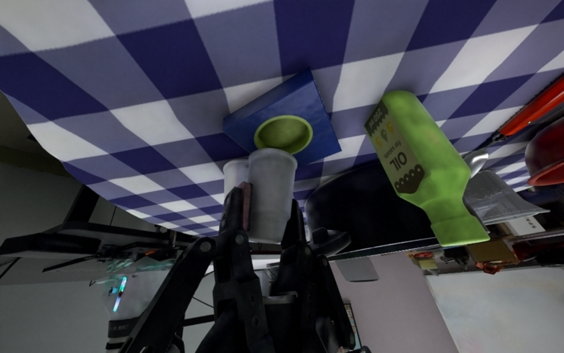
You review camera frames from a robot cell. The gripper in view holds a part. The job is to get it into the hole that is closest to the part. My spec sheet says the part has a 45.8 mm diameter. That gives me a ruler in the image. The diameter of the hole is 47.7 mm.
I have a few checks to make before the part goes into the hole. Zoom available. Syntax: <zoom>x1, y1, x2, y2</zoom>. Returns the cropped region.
<zoom>170, 70, 360, 260</zoom>
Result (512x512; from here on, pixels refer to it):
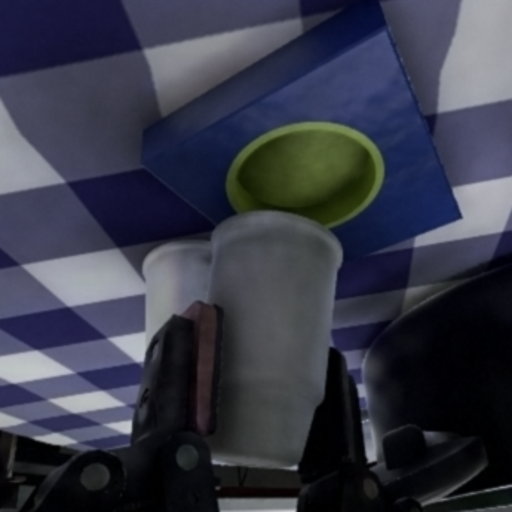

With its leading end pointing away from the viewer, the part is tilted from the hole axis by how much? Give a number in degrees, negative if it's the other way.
-2

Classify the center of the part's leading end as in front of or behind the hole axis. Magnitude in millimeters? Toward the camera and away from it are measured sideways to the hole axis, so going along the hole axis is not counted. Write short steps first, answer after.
Leading end at (277, 250), hole at (305, 185)
Gap along the axis ≈ 14.2 mm
Pushed straight in, it lands at (273, 217)
Its miss has a component of 27.2 px away from the viewer
Scale that way ≈ 1.87 px/mm
Offset = 27.2 / 1.87 = 14.5 mm
Final answer: behind, 14.5 mm
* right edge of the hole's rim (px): (375, 175)
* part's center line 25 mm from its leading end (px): (268, 315)
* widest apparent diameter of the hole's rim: 143 px
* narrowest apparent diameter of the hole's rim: 97 px
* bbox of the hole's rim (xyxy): [235, 129, 375, 229]
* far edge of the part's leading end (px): (283, 281)
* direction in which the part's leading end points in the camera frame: [0.09, -0.88, 0.46]
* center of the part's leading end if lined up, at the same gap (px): (311, 219)
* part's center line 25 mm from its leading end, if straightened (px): (284, 313)
